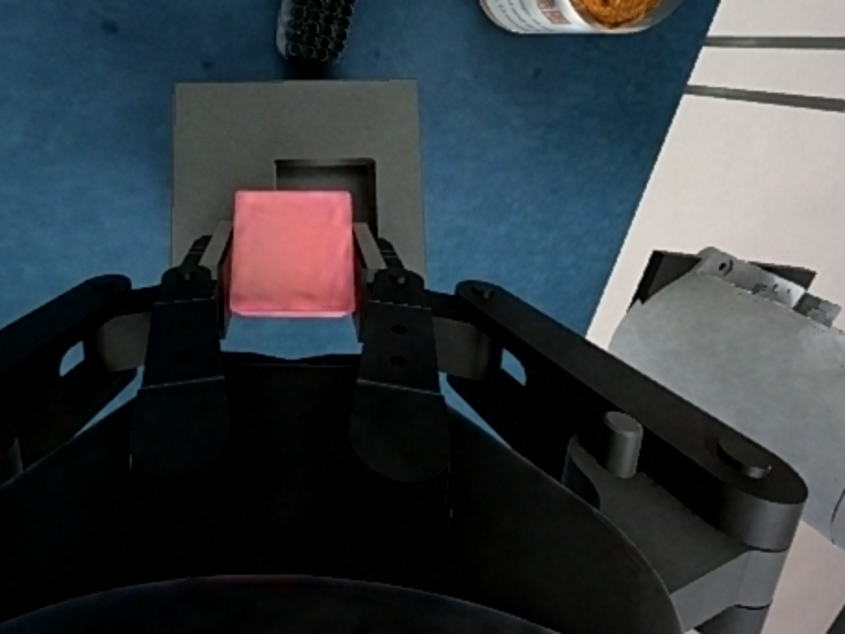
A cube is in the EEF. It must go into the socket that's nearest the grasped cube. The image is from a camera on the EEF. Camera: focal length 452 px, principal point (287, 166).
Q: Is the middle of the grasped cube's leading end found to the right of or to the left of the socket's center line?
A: left
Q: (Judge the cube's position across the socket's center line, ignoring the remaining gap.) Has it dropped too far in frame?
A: Yes
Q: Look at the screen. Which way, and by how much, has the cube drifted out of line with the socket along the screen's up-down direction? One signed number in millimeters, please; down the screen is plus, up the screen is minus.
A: +20.7 mm
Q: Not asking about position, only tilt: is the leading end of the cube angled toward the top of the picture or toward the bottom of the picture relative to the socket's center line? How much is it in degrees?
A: 13° down
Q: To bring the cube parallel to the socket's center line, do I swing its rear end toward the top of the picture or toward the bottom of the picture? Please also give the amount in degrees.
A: 13° down
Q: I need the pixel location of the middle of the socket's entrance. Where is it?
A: (325, 209)
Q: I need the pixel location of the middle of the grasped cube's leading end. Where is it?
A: (292, 265)
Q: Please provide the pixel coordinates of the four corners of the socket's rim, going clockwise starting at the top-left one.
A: (273, 159), (375, 158), (379, 262), (273, 263)
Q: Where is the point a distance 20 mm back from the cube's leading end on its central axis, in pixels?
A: (292, 256)
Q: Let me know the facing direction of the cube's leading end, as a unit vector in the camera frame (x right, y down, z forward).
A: [0.01, 0.35, 0.94]
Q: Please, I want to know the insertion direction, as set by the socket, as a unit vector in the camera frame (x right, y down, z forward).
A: [0.03, 0.13, 0.99]
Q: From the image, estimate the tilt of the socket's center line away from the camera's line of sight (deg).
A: 4
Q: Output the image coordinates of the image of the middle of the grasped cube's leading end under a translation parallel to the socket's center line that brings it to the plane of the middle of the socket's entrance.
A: (292, 264)
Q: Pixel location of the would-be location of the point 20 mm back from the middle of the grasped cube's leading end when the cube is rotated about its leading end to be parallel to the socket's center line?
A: (291, 270)
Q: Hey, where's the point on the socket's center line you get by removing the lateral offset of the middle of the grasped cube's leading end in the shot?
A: (325, 209)
